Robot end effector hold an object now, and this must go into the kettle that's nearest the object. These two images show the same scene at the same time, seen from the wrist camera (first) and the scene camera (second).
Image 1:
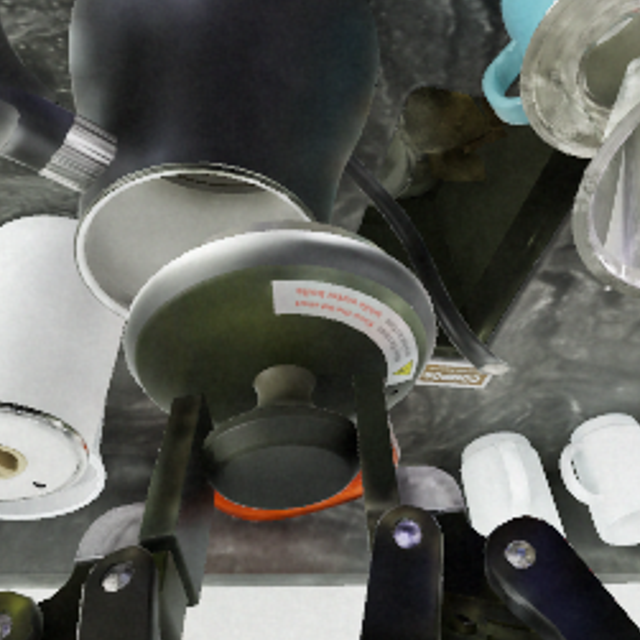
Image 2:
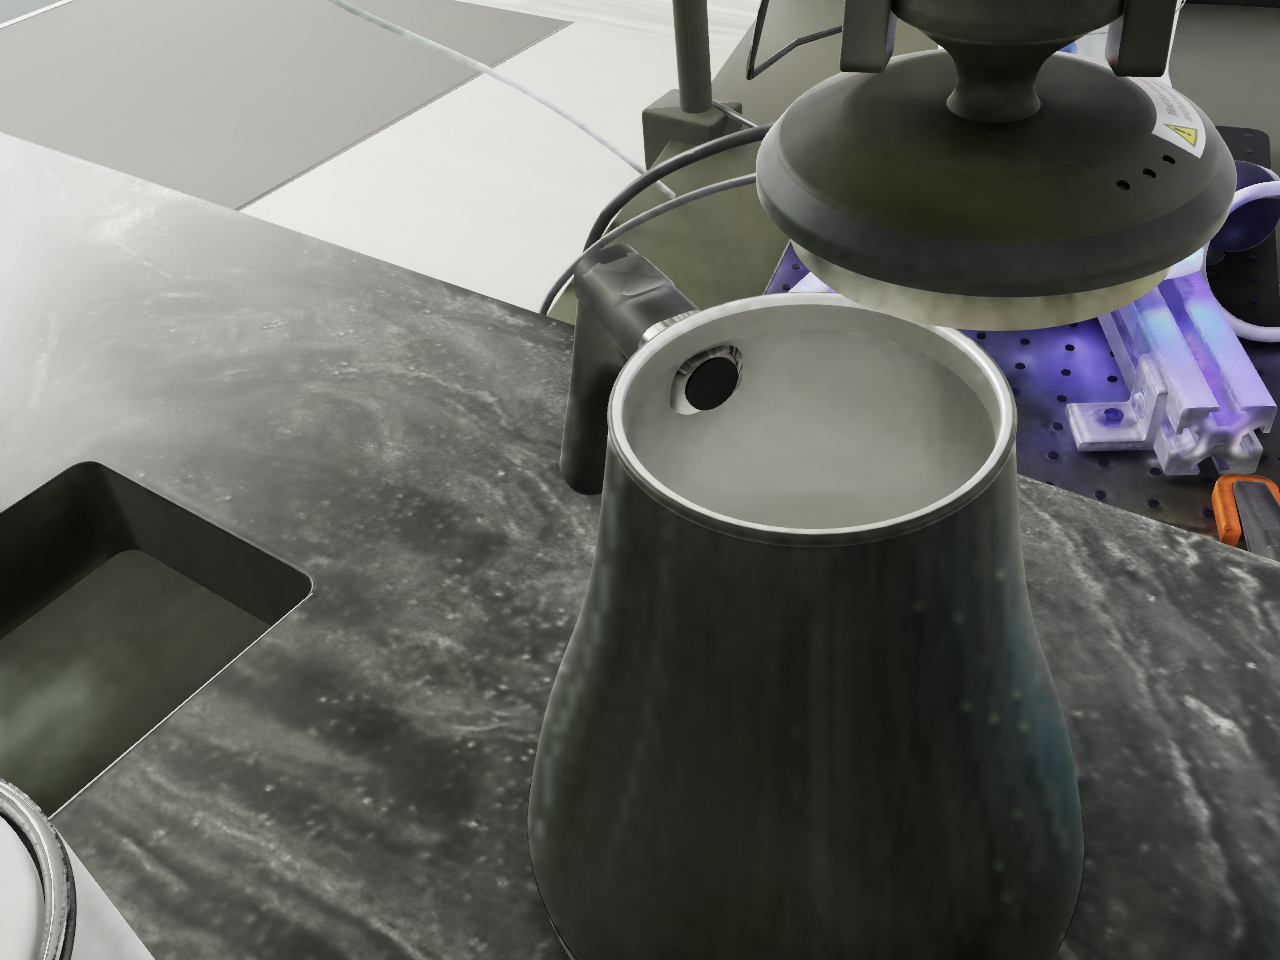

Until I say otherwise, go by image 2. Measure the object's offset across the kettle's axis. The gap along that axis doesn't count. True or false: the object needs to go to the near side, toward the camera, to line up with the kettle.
True
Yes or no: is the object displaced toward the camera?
No
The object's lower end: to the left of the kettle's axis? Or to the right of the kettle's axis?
right
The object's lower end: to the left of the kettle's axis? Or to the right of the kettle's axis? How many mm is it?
29 mm right
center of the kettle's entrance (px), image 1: (203, 263)
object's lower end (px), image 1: (285, 309)
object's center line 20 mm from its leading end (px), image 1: (285, 371)
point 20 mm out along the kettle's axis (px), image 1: (197, 310)
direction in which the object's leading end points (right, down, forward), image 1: [-0.10, -0.62, 0.78]
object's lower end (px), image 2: (978, 226)
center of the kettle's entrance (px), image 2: (808, 398)
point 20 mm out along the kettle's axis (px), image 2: (810, 314)
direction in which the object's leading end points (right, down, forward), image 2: [0.08, 0.75, 0.66]
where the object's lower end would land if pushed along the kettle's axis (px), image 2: (958, 376)
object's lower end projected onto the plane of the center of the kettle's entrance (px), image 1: (285, 226)
